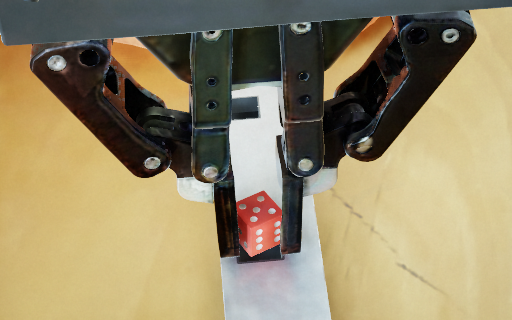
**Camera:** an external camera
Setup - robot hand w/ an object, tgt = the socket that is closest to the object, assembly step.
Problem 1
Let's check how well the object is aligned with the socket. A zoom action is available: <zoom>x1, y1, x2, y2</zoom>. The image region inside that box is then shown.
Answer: <zoom>220, 190, 320, 290</zoom>
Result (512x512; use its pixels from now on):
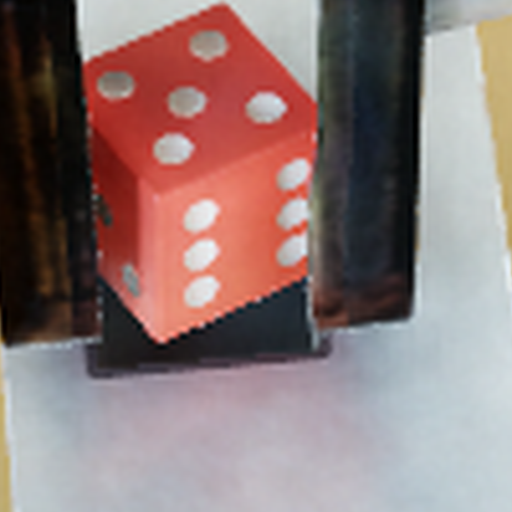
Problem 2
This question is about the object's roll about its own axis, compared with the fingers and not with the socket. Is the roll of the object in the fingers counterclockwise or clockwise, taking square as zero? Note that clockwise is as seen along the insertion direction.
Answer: Counterclockwise
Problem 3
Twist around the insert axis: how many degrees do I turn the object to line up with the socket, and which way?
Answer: 27°, clockwise
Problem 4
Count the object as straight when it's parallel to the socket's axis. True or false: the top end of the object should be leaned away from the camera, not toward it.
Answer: False
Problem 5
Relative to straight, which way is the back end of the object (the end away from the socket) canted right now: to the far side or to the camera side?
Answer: Far side
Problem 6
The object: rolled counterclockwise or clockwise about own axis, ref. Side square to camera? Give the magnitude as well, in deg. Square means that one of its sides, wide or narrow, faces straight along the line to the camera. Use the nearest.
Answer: Counterclockwise, 31°
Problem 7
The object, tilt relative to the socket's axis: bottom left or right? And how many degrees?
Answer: Left, 1°
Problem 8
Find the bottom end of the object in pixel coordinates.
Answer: (193, 243)
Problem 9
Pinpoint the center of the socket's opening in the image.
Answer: (199, 268)
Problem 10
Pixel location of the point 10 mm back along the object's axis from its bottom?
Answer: (191, 140)
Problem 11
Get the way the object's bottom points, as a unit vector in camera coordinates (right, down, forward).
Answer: [0.01, 0.74, 0.67]
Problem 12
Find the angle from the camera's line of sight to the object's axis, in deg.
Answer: 44°
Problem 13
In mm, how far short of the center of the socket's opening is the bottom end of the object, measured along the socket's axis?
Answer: 3.1 mm
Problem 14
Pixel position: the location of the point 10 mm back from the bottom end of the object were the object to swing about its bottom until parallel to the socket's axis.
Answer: (188, 157)
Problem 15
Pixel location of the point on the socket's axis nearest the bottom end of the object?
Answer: (198, 243)
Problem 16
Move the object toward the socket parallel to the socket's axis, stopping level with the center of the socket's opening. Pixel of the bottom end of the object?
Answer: (194, 268)
